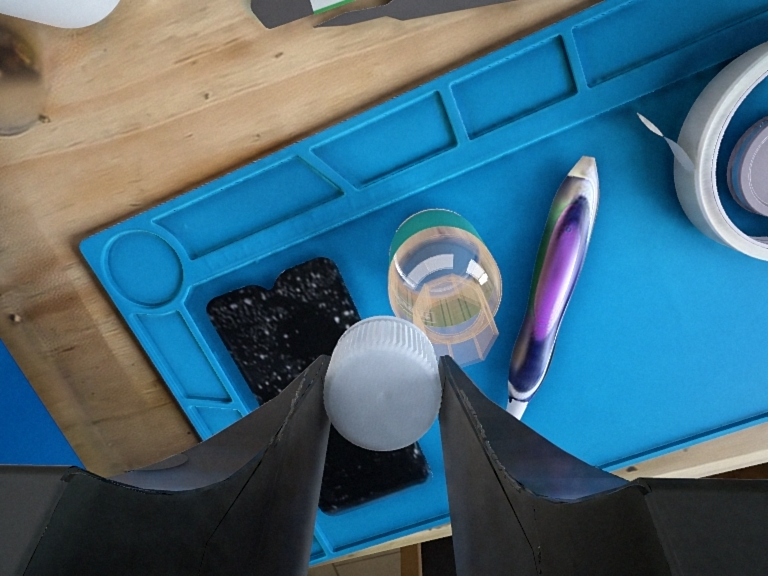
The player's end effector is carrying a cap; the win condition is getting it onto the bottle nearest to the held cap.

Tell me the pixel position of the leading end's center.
(384, 365)
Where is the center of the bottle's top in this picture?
(456, 333)
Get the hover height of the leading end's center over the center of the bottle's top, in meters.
0.0098 m
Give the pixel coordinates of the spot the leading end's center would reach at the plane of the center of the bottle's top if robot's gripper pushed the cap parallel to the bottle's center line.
(384, 350)
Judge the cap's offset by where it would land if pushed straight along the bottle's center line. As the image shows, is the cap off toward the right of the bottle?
No
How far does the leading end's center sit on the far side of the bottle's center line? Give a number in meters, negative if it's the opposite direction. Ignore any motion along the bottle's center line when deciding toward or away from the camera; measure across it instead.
0.0039
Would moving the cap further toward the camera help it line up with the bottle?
Yes
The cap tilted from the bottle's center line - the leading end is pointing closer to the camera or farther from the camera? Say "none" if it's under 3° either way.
farther
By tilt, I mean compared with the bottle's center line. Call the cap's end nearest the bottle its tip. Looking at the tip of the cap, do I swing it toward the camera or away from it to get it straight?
Toward
